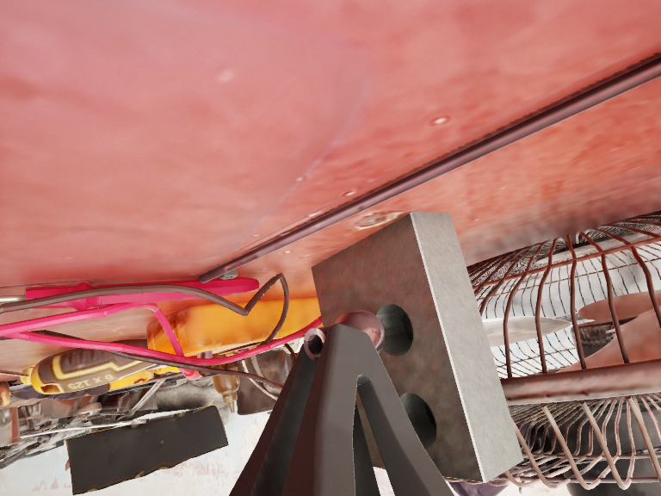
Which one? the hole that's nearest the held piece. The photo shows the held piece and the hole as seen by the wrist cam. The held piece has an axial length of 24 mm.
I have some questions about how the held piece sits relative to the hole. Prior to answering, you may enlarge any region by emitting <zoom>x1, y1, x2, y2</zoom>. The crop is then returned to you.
<zoom>290, 240, 460, 410</zoom>
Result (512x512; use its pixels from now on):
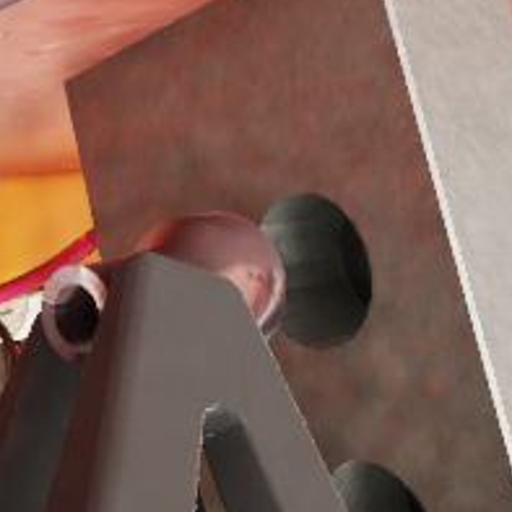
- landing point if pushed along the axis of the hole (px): [298, 268]
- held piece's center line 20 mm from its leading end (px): [110, 307]
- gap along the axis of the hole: 9.5 mm
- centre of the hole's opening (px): [310, 271]
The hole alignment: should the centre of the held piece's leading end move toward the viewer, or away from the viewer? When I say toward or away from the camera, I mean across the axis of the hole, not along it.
toward
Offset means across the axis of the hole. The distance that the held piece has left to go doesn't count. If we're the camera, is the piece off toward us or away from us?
away from us
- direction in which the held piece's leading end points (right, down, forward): [0.69, 0.01, 0.72]
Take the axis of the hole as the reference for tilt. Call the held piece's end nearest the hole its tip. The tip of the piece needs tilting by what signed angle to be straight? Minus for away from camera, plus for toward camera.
+11°
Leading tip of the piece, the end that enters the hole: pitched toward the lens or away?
Away
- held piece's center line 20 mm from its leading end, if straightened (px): [86, 310]
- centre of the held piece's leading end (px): [235, 280]
